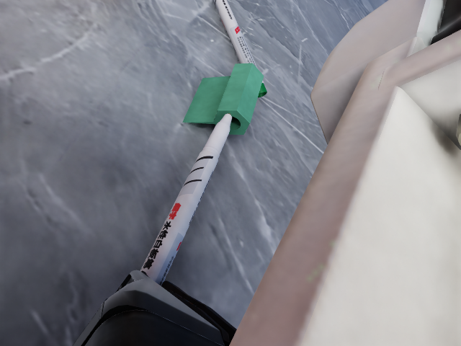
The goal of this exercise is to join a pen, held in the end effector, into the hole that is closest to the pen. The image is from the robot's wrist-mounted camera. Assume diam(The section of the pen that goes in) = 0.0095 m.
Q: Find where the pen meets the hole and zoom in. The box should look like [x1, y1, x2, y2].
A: [180, 70, 290, 180]
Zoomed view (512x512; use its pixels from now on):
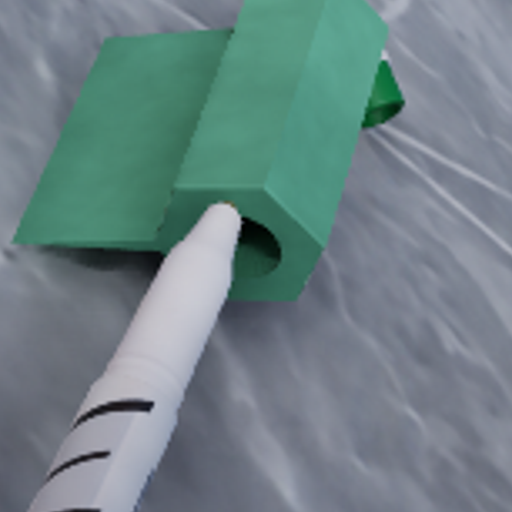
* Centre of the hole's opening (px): [237, 246]
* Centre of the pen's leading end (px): [231, 203]
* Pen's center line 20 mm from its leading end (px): [173, 323]
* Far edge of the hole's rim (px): [227, 274]
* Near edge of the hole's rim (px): [247, 217]
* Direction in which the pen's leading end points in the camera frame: [0.32, -0.77, 0.55]
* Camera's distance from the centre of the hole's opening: 18.4 cm
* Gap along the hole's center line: 0.4 mm
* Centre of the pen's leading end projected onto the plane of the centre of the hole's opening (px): [231, 200]

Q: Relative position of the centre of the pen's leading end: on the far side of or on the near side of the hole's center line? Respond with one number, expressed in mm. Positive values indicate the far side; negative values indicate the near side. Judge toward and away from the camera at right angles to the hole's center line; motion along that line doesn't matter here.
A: -7.4

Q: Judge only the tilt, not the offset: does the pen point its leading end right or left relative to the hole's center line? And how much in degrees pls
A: 4.8° right

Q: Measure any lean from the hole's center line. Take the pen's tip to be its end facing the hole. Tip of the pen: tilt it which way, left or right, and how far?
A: 4.8° to the left

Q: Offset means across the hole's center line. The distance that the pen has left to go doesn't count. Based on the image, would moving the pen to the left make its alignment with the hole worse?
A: Yes

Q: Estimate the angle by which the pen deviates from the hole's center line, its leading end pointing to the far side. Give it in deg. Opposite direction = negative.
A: 0.7
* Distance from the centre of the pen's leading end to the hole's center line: 7.8 mm
